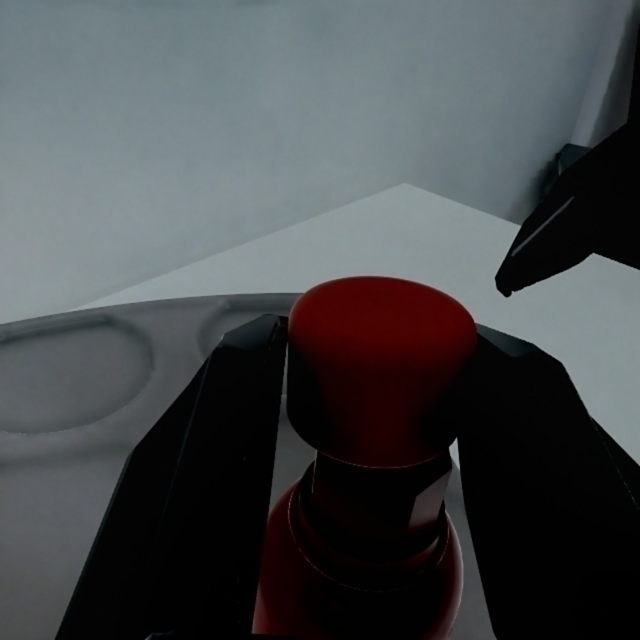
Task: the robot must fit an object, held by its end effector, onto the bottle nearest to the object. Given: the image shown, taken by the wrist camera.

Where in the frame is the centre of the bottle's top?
(384, 439)
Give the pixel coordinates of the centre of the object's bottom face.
(372, 410)
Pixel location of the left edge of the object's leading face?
(289, 397)
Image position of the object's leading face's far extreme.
(382, 366)
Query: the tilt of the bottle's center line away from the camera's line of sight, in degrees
45°
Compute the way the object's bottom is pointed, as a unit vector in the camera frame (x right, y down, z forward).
[-0.05, 0.89, 0.46]
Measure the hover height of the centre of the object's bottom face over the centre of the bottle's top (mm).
4.6 mm
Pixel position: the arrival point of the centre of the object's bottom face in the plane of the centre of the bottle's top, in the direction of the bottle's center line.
(369, 429)
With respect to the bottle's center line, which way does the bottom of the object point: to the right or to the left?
right
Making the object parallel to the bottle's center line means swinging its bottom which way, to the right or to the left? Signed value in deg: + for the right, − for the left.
-3
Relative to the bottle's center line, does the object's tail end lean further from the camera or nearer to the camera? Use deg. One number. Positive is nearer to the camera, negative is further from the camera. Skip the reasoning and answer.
-6
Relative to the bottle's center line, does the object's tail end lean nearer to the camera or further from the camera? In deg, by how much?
further, 6°
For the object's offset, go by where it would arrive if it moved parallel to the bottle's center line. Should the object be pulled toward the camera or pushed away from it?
pulled
